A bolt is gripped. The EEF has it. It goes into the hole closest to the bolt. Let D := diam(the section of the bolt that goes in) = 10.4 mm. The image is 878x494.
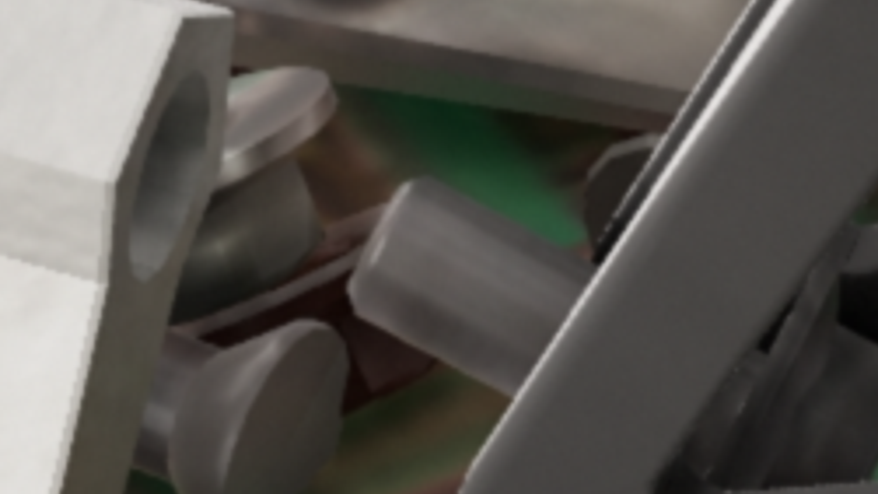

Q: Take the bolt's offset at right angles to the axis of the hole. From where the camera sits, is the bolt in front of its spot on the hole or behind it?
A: behind

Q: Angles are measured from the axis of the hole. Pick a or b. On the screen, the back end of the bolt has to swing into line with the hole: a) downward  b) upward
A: b

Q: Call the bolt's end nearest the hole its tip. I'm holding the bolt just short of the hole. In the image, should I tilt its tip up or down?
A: Down

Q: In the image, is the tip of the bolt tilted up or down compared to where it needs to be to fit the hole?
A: up

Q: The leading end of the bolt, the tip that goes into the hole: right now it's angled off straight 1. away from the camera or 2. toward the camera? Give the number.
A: 2

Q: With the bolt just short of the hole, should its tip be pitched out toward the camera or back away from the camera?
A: Back away from the camera

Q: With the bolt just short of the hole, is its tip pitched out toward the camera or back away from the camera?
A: Out toward the camera
